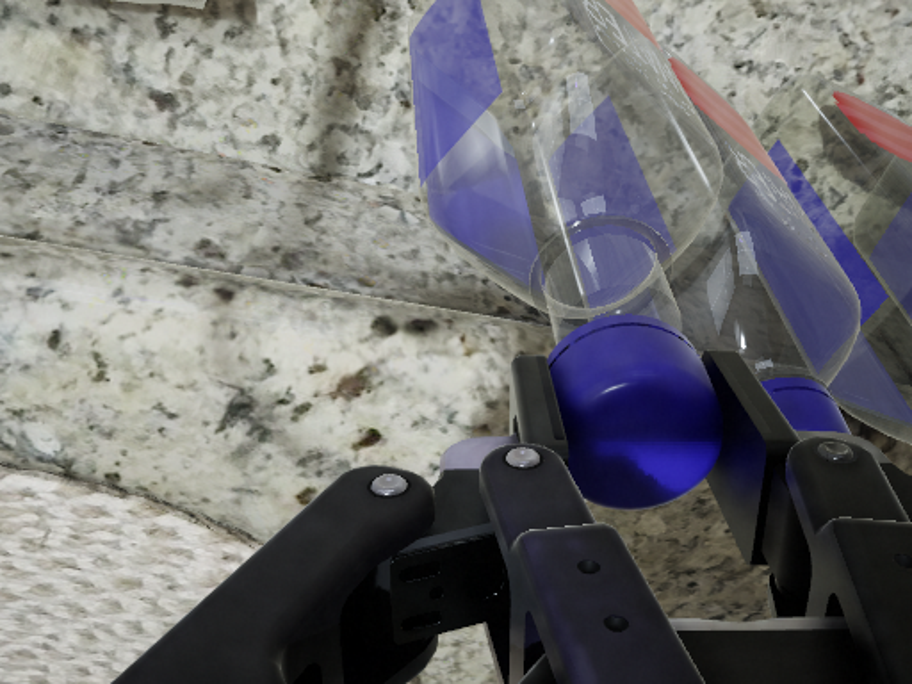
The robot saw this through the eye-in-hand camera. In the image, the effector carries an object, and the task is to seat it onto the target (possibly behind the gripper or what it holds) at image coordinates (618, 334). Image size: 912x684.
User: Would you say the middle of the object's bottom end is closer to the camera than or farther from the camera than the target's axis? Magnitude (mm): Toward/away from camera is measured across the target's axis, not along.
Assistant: 3 mm closer

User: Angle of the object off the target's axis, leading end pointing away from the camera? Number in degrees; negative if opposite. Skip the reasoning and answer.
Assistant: 12

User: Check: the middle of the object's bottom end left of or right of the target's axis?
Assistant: left

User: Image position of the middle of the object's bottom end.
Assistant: (619, 386)

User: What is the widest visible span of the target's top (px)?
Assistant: 128

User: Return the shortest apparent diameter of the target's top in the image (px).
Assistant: 93

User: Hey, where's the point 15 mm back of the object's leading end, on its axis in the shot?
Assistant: (634, 432)

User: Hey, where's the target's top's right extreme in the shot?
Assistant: (681, 316)

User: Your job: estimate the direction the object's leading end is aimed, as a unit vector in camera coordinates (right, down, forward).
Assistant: [-0.01, -0.50, 0.87]

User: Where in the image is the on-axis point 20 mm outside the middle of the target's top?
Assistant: (640, 404)

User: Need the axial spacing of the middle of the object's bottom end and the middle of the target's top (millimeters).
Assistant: 17

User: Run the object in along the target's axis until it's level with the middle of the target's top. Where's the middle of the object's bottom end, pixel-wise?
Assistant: (602, 328)

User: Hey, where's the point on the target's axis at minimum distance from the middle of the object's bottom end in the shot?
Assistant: (636, 392)

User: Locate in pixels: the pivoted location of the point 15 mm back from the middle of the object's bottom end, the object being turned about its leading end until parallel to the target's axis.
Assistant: (637, 445)
